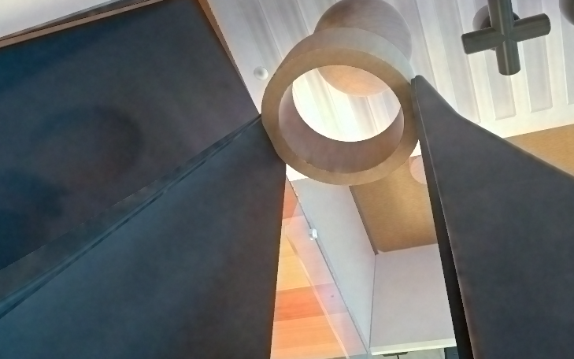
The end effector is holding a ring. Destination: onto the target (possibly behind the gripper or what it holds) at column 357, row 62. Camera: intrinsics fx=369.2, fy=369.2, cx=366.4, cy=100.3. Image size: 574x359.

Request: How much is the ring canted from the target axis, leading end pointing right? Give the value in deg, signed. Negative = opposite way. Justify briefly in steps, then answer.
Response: Leading end at (346, 95)
10 mm back along its center line: (343, 113)
If it were straight, that would be at (342, 110)
The difference has a component of 1.5 px right
At about 3.75 px/mm, that's 1.5 / 3.75 = 0.4 mm
Its rear end leans asin(0.4 / 10) = 2° that way, so its leading end points left
Answer: -2
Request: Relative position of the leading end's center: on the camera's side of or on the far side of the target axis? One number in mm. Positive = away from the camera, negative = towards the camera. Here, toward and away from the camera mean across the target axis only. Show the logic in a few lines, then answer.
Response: Leading end at (346, 95), target at (357, 62)
Gap along the axis ≈ 28.5 mm
Pushed straight on, it lands at (356, 64)
Its miss has a component of 1.5 px away from the camera
Scale that way ≈ 2.62 px/mm
Offset = 1.5 / 2.62 = 0.6 mm
Answer: 0.6
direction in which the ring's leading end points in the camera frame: [0.05, -0.47, 0.88]
